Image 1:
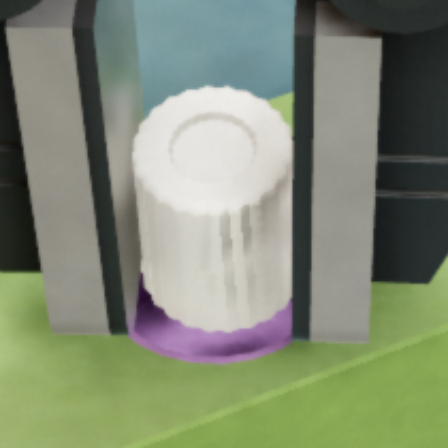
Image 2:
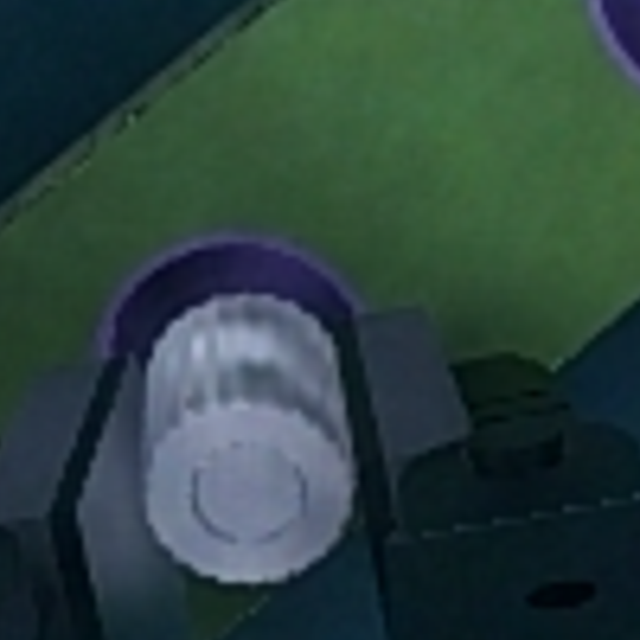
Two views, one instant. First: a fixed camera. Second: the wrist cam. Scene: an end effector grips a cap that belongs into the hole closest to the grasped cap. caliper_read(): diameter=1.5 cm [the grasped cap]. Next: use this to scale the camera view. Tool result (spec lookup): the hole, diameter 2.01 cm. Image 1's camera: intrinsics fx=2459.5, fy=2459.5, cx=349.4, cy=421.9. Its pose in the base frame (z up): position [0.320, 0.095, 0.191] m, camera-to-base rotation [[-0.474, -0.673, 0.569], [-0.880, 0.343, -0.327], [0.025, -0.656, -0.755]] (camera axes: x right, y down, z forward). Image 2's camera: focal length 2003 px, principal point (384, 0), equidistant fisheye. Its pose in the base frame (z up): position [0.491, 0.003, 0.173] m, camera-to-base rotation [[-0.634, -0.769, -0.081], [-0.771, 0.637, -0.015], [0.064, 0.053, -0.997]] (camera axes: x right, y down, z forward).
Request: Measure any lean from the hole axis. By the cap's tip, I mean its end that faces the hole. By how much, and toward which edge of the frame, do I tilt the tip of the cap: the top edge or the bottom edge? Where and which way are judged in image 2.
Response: 10° toward the bottom edge

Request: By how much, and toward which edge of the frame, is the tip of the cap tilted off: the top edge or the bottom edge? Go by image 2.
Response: 10° toward the top edge
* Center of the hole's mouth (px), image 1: (215, 276)
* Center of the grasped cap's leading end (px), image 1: (223, 266)
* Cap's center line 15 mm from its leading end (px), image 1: (214, 167)
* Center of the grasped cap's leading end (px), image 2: (247, 385)
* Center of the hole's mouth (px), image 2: (236, 376)
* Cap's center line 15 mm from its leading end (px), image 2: (247, 476)
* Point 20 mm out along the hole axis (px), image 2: (233, 449)
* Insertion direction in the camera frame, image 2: [-0.06, -0.05, 1.00]
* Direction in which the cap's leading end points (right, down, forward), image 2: [-0.06, -0.22, 0.97]
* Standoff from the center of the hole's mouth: 1.8 mm
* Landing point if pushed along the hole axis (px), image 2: (247, 379)
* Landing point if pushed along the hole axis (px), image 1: (223, 280)
